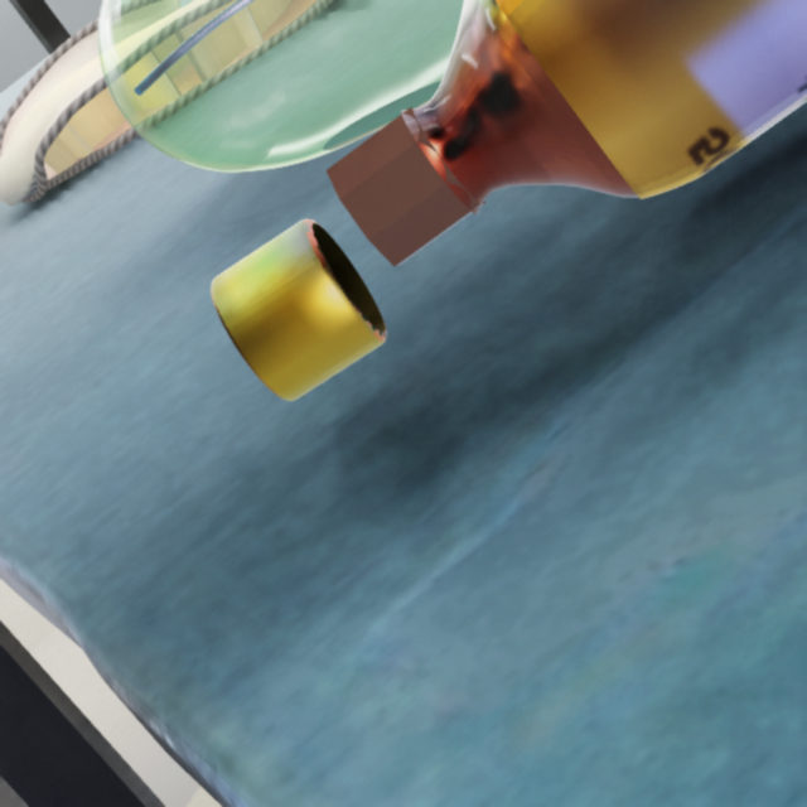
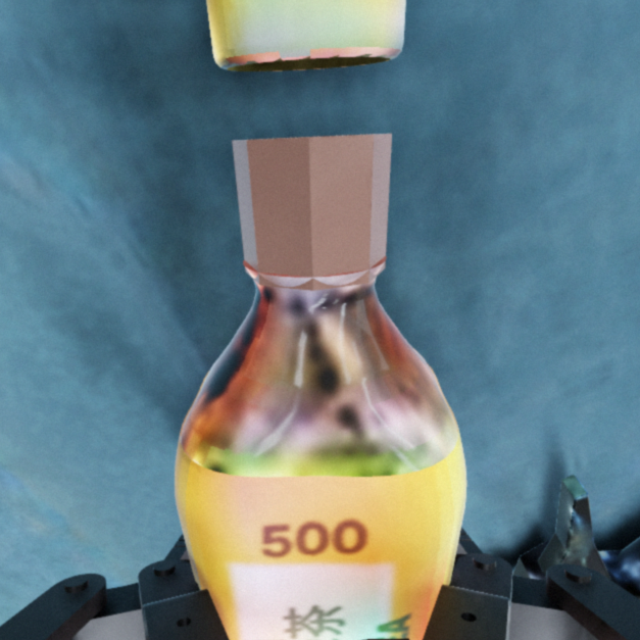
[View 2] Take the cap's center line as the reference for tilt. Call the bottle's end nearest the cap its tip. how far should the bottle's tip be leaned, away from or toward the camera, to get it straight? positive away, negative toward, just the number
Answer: -3°
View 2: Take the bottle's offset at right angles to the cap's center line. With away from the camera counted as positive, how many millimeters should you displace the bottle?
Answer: 10 mm
